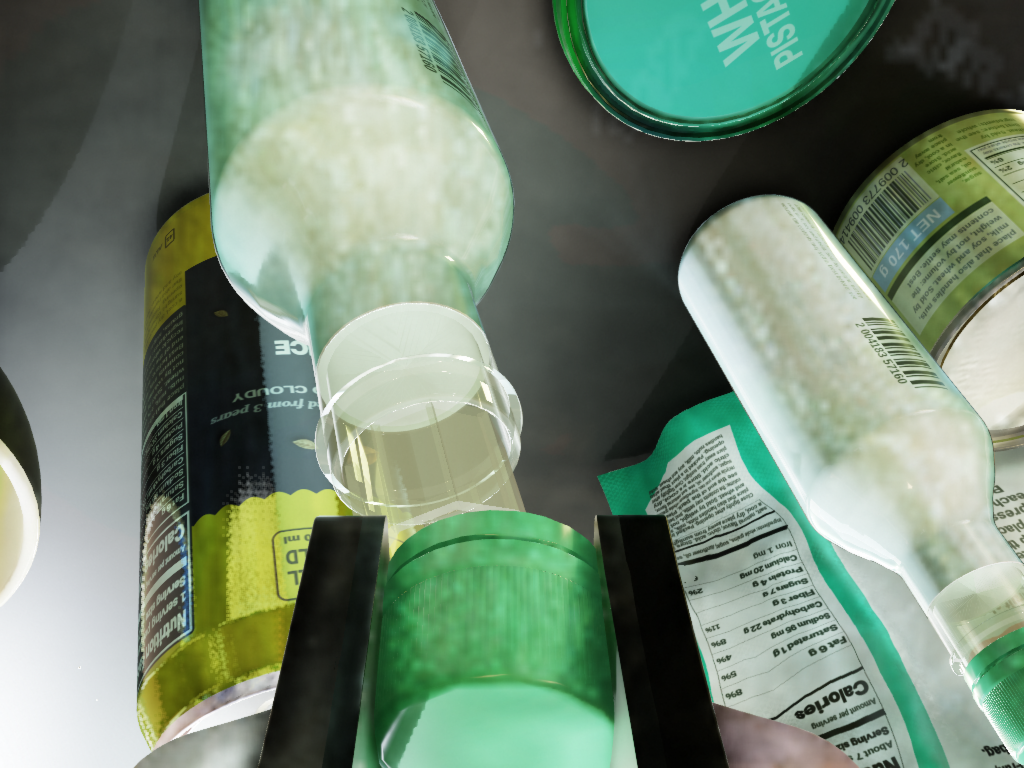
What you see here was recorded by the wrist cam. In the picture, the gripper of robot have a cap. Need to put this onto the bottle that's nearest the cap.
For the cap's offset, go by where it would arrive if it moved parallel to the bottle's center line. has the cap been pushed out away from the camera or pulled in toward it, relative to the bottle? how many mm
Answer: pulled in toward the camera, 1.3 mm

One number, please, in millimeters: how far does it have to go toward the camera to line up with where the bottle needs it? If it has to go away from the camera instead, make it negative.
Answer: -1.3 mm

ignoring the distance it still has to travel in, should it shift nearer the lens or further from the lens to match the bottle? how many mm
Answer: further from the lens, 1.3 mm

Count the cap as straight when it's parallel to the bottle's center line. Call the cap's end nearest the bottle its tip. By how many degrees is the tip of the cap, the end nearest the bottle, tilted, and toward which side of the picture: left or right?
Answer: 12° to the right

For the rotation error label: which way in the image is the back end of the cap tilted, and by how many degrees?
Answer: Left, 12°

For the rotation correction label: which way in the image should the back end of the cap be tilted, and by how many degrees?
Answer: Right, 12°

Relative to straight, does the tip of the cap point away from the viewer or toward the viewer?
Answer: away

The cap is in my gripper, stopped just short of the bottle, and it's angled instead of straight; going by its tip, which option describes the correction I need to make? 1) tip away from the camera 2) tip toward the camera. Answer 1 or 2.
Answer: 2

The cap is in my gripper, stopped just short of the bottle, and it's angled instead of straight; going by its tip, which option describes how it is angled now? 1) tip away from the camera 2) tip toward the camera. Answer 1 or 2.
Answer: 1

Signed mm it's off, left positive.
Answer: -4.1 mm

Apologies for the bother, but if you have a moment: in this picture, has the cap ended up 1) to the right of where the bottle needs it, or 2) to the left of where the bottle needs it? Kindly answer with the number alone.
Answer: 1
